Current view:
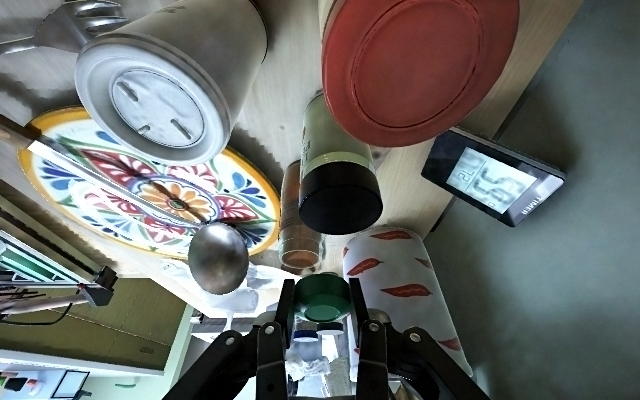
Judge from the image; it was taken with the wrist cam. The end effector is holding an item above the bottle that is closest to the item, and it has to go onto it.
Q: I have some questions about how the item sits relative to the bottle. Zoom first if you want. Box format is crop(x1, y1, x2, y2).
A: crop(250, 210, 390, 350)
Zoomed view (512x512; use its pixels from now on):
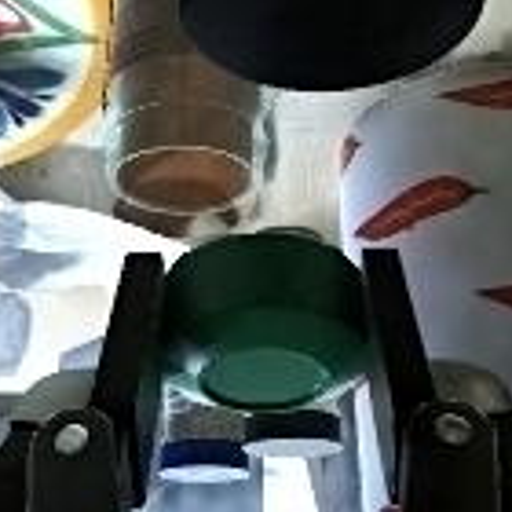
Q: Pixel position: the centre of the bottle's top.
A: [185, 182]
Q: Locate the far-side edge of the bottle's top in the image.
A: [187, 215]
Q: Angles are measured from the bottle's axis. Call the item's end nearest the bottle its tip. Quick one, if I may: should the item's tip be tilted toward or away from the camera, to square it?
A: Toward
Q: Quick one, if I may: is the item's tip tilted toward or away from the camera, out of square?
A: Away
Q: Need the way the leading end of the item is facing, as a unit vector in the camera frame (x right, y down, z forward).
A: [-0.02, -0.61, 0.79]
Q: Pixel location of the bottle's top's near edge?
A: [183, 144]
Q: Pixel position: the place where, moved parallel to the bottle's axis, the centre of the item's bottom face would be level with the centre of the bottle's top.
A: [259, 169]
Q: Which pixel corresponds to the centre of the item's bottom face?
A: [262, 292]
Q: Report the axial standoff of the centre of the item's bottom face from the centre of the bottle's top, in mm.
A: 26
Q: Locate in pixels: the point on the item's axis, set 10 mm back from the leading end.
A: [263, 341]
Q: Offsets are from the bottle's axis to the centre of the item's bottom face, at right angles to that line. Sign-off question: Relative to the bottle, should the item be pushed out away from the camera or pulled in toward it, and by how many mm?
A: Out away from the camera, 6 mm
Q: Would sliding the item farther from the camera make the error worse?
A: No
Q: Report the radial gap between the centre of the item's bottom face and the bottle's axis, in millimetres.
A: 18
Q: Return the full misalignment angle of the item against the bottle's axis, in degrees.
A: 12
